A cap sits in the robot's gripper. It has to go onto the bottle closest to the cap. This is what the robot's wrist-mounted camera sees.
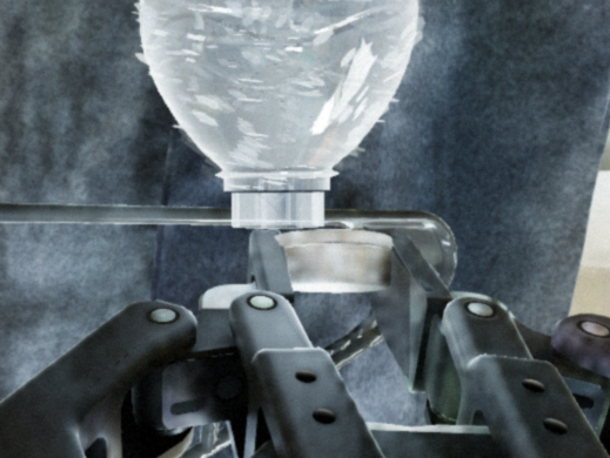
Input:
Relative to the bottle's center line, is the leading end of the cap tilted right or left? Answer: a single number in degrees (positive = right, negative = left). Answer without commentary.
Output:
0
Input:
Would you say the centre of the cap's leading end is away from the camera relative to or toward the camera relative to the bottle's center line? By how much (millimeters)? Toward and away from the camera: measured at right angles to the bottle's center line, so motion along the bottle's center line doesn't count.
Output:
Can't tell exactly from this view: probably between 14.0 mm toward and 4.0 mm away. I'd look again from closer, or from another side.
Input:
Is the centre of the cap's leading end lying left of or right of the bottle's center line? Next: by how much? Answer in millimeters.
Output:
Right, 13.0 mm
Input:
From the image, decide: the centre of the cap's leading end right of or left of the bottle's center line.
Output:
Right
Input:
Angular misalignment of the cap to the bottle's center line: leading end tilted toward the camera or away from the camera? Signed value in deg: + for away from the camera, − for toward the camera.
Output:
+13
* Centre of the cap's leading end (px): (330, 238)
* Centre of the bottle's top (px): (276, 225)
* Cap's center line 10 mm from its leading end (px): (330, 280)
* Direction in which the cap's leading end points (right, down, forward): [0.02, -0.99, 0.15]
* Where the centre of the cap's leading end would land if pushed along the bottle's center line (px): (330, 225)
